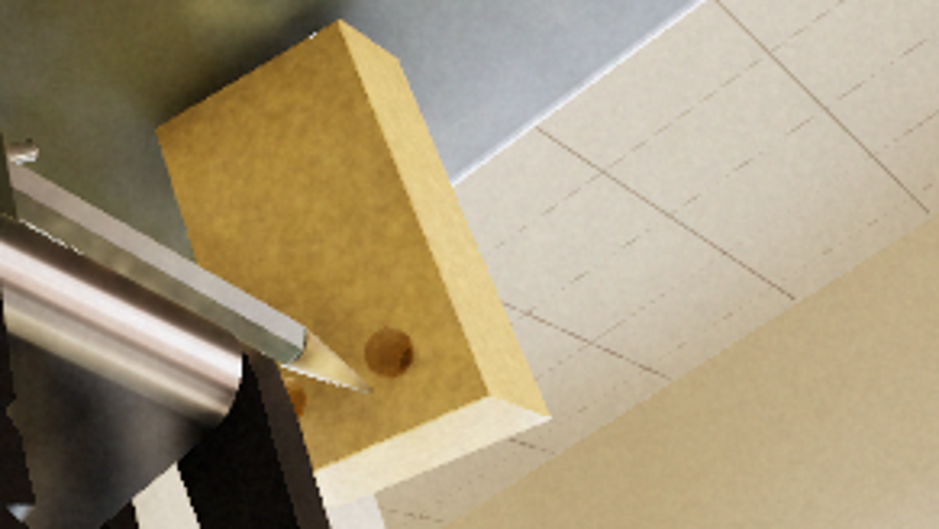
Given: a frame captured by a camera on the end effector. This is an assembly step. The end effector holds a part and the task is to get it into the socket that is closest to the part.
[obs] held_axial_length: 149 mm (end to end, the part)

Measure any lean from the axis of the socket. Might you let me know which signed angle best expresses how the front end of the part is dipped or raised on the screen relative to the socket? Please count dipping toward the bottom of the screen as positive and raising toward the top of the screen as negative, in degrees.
+7.8°
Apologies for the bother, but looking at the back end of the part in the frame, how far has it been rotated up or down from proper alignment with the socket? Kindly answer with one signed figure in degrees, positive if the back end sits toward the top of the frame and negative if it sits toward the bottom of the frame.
+7.8°
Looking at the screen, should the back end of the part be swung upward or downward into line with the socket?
downward
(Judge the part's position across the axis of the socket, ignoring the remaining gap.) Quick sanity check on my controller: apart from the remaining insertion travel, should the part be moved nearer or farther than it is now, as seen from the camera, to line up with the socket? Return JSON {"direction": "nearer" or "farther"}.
{"direction": "farther"}
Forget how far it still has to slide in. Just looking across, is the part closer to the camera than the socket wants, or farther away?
closer
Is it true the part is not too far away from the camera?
Yes
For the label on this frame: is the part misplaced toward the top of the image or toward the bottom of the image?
Bottom
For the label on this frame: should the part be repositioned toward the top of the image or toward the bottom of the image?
Top
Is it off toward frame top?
No
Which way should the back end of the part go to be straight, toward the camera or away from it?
Toward the camera, by 23.5°.
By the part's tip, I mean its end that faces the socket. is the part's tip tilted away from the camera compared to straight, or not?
no
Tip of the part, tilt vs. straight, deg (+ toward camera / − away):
23.5°
